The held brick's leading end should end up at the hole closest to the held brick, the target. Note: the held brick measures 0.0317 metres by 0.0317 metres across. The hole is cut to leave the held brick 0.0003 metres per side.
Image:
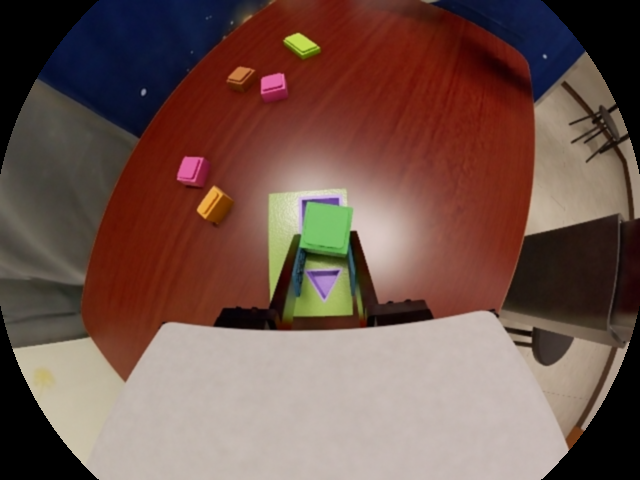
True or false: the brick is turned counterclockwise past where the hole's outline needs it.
False
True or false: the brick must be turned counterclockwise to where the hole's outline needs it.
True
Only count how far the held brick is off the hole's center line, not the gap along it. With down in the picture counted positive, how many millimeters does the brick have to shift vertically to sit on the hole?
-16.6 mm
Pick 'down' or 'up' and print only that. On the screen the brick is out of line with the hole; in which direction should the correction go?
up
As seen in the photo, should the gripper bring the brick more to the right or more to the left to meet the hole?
It should bring it more to the left.
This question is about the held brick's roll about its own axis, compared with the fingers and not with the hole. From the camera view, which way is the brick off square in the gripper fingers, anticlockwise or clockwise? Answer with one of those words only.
clockwise
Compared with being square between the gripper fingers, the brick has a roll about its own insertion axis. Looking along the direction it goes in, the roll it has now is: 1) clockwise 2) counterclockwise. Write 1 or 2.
1
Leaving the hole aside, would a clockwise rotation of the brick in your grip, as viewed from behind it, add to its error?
Yes
